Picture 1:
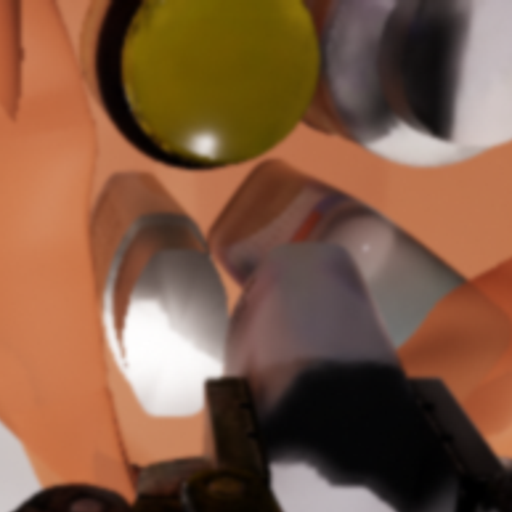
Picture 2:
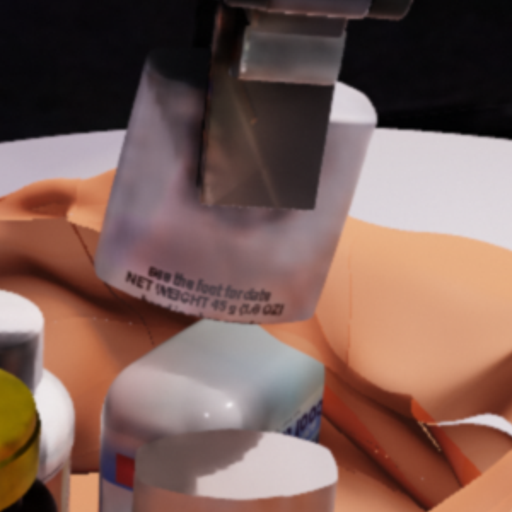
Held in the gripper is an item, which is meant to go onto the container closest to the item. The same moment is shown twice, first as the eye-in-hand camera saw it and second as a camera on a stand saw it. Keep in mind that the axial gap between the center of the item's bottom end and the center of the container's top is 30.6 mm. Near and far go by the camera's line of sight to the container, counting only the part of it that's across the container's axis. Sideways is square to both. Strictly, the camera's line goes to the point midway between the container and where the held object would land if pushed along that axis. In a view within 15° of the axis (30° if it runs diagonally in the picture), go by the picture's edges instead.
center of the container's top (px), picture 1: (177, 335)
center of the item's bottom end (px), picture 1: (297, 349)
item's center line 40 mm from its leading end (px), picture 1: (330, 466)
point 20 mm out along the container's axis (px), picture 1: (191, 365)
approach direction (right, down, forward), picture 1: [-0.06, -0.35, 0.93]
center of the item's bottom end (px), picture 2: (205, 281)
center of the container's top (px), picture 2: (236, 461)
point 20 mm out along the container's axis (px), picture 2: (243, 374)
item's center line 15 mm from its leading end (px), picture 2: (223, 217)
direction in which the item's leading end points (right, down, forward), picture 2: [-0.26, 0.87, 0.42]
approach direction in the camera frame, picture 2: [-0.08, 0.93, 0.36]
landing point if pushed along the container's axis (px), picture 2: (196, 410)
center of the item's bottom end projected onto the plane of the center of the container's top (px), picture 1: (263, 306)
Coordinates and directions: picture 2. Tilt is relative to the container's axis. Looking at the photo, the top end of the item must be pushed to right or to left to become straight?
left
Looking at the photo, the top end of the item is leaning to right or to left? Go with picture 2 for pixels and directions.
right
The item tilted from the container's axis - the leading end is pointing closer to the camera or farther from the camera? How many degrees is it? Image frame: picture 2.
farther, 5°
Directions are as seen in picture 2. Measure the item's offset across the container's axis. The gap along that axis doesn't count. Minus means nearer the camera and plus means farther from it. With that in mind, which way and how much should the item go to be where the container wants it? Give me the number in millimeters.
-18.6 mm
